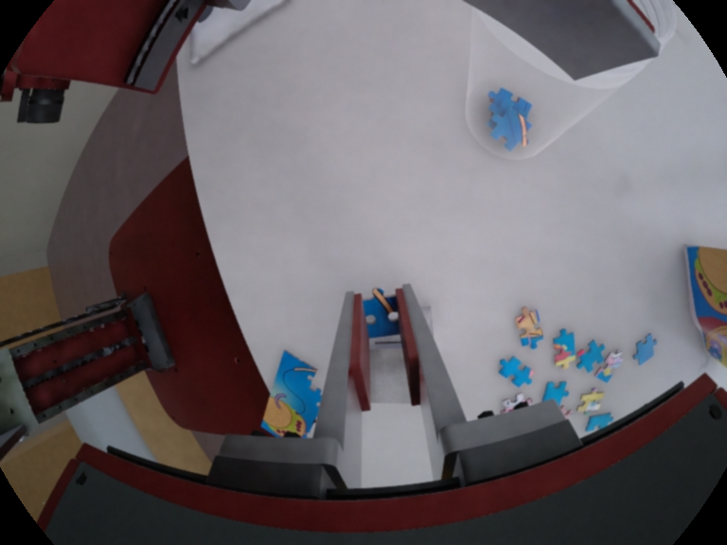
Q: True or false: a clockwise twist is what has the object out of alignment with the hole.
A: False
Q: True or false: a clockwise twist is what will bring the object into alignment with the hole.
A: True
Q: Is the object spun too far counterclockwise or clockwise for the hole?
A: Counterclockwise
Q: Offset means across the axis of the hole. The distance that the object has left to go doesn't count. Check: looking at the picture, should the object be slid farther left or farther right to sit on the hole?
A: Farther right
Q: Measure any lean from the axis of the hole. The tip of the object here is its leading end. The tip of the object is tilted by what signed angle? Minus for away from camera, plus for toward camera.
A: -20°
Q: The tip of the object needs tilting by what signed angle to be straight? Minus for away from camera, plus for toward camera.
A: +20°
